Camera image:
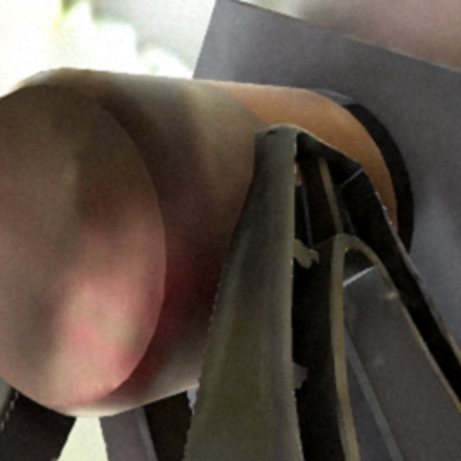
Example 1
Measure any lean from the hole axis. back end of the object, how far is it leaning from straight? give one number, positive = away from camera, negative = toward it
-3°
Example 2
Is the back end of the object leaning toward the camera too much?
Yes
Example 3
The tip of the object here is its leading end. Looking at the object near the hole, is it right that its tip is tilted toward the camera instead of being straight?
No
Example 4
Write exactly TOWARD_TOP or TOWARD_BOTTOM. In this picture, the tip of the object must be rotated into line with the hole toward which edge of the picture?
TOWARD_BOTTOM
